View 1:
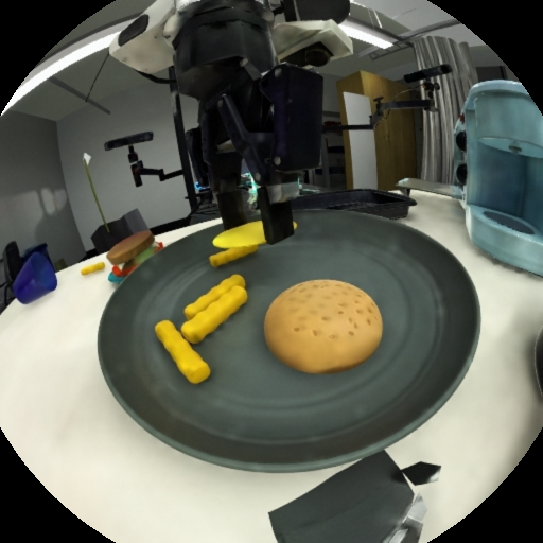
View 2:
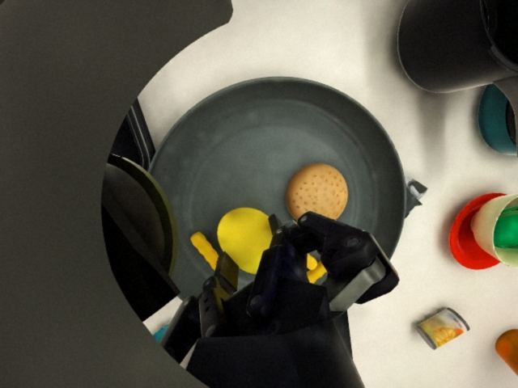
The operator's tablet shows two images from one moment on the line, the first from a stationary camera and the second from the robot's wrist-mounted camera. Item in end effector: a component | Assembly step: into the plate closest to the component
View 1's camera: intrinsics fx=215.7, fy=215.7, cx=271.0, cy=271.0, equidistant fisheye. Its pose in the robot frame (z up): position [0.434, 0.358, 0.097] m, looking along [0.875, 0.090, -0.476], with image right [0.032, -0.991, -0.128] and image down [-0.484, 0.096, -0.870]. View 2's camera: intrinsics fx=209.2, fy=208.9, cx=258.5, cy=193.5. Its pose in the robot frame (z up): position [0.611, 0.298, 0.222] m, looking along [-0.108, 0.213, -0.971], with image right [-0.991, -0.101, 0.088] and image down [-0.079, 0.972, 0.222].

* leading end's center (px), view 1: (256, 232)
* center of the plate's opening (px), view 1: (279, 253)
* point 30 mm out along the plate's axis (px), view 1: (274, 209)
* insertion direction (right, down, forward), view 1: [0.13, 0.87, 0.48]
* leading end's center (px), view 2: (252, 241)
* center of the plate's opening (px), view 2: (280, 222)
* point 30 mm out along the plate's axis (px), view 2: (287, 235)
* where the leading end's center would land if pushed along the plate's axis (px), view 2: (251, 237)
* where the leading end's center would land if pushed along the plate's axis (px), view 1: (258, 242)
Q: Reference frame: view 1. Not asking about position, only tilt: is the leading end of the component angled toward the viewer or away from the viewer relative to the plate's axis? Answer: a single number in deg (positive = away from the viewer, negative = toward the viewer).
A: -1
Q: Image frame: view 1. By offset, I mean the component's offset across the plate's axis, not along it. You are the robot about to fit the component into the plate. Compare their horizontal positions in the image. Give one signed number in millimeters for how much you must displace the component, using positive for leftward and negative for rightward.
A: -14 mm
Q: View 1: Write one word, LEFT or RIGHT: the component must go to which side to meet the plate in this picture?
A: RIGHT
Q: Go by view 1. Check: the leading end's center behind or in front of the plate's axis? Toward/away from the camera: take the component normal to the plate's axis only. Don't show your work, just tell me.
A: behind
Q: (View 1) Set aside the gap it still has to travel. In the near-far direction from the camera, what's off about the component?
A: It's too far from the camera.
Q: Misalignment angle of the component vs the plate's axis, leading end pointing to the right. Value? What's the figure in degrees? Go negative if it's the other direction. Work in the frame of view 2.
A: 1
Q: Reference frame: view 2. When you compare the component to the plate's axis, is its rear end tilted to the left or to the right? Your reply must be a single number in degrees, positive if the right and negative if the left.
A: -1
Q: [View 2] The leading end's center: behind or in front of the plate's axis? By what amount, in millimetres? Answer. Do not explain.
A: 6 mm behind
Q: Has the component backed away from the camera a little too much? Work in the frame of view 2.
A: Yes
